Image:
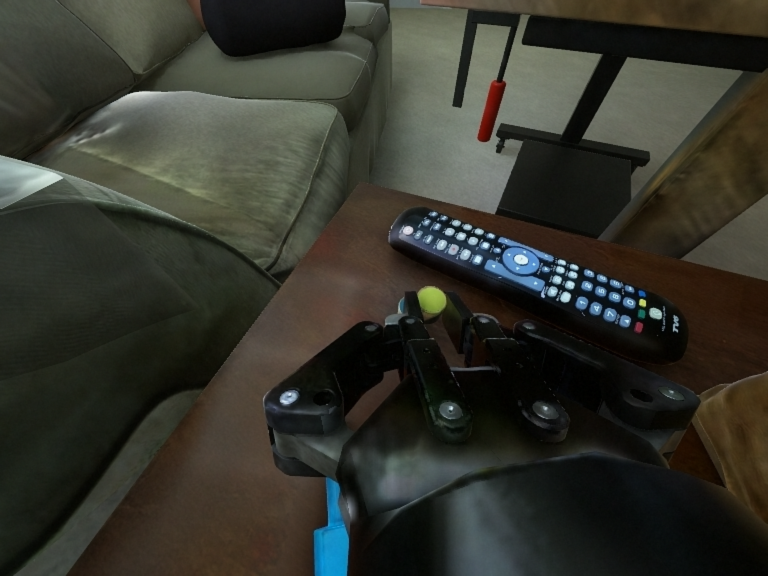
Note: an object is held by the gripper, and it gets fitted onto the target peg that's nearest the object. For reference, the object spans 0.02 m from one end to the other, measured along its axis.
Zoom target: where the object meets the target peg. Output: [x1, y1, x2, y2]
[390, 270, 490, 370]
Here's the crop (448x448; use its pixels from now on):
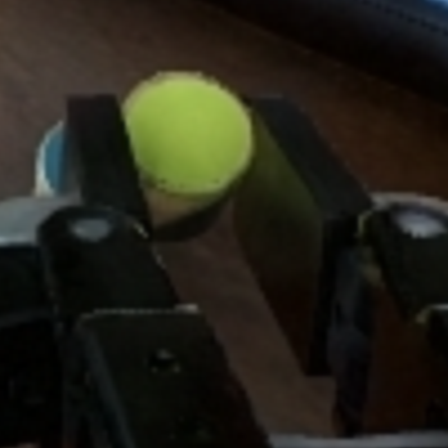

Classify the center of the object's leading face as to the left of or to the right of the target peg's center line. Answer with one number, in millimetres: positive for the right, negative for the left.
10

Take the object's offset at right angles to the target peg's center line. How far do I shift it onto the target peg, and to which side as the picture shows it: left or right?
10 mm to the left

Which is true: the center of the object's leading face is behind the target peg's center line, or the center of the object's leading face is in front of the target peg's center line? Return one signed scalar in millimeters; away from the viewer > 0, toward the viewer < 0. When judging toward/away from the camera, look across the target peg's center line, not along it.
-4

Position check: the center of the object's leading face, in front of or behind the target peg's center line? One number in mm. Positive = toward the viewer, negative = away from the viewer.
4

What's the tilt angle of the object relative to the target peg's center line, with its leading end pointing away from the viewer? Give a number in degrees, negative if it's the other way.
8

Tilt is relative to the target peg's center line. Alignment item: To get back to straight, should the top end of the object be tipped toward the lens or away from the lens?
The top end should be tipped 8° away from the lens.

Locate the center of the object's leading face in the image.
x=164, y=185

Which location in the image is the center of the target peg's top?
x=98, y=158

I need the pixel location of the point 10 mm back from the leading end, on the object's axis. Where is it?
x=176, y=158

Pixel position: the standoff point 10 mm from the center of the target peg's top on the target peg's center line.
x=104, y=122

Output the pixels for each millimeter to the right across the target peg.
6.7

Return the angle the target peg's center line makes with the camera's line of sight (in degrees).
32°

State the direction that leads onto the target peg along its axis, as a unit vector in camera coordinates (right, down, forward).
[0.00, 0.57, 0.82]

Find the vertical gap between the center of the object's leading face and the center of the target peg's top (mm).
2 mm

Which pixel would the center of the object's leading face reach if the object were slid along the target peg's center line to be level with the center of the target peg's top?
x=162, y=193
